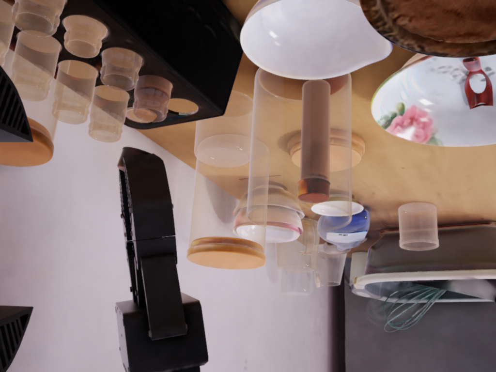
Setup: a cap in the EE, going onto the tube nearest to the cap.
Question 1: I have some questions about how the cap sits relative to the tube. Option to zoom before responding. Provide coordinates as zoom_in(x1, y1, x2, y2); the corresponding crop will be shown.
zoom_in(100, 80, 210, 190)
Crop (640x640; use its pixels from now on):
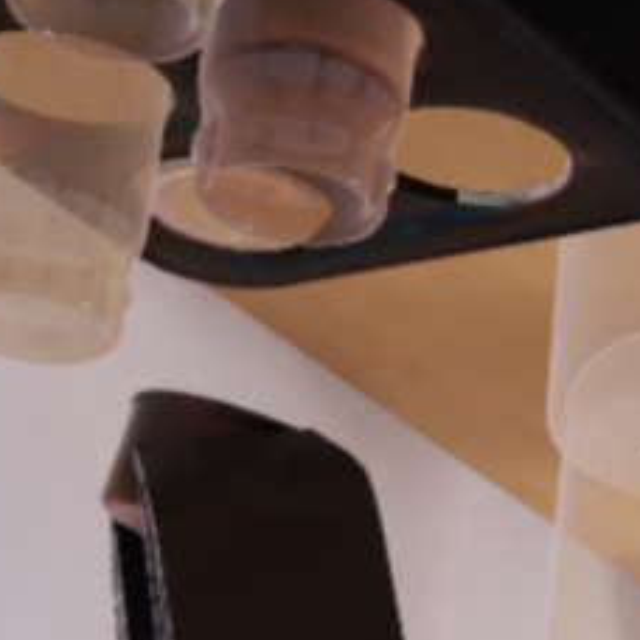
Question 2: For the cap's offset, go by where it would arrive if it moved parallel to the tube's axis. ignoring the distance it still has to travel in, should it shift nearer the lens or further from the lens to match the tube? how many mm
further from the lens, 4.3 mm
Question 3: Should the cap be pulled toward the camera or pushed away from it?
pushed
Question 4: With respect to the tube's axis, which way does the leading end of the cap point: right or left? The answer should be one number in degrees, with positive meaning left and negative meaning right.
-11
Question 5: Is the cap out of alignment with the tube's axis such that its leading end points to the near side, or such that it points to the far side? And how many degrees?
Near side, 10°
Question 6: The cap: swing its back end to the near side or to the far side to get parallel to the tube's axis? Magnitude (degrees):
Near side, 10°
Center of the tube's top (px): (288, 205)
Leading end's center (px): (247, 435)
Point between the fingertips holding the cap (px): (227, 452)
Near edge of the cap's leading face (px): (246, 408)
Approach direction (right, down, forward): [0.06, -0.94, 0.34]
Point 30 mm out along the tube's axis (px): (261, 409)
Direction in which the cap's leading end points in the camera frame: [0.28, -0.94, 0.21]
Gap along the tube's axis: 35.7 mm
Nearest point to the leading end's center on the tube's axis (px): (256, 449)
